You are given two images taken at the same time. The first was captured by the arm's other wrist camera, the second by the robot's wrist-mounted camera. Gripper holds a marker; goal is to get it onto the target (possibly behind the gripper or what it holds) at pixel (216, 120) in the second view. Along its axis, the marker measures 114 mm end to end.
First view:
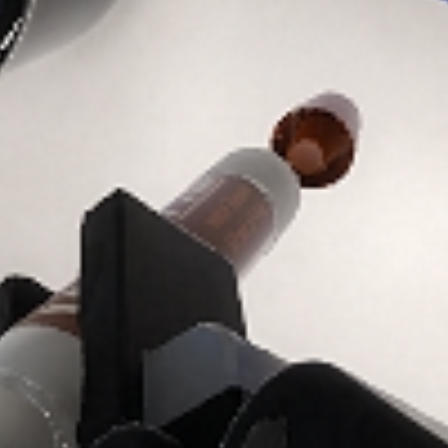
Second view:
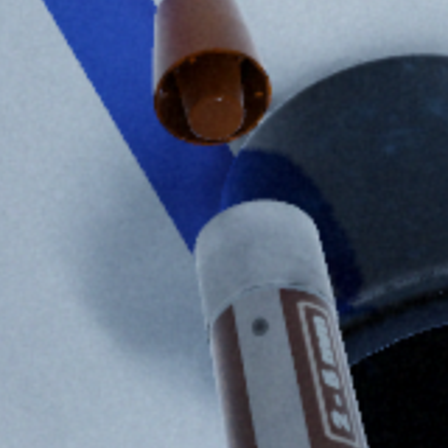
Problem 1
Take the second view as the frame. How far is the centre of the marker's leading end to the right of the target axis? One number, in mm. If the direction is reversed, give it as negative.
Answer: 2.2

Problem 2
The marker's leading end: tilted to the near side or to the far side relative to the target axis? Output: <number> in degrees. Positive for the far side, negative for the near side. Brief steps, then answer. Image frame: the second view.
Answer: If it were straight, the marker would be seen about 43° from end-on
It's seen about 45° from end-on
Its tail end leans 45 - 43 = 2° to the far side, so its leading end points to the near side
Final answer: -2

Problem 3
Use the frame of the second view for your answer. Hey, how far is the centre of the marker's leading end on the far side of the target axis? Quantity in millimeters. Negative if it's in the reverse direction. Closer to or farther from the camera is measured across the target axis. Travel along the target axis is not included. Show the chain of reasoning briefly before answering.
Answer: The second view: leading end at (256, 245), target at (216, 120)
The first view: leading end at (255, 192), target at (306, 156)
Let g be the gap along the axis, d the offset away from the second view's camera, and s the offset to the right in the second view
s ≈ 2.2 mm
In the second view it looks 18.6 mm out along the axis: 0.61 g + 0.79 d - 0.01 s = 18.6
In the first view it looks -4.0 mm across the axis (right is positive): -1.0 d - 0.04 s = -4.0
Solving: g = 25.5 mm, d = 3.9 mm
Final answer: 3.9
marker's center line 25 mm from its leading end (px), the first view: (211, 236)
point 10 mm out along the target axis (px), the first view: (296, 171)
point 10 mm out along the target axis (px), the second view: (224, 160)
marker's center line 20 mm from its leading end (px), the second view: (276, 348)
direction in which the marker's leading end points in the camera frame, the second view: [-0.06, -0.74, 0.67]
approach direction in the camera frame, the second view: [-0.05, -0.71, 0.70]
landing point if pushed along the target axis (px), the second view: (234, 137)
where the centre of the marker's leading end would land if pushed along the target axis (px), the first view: (285, 153)
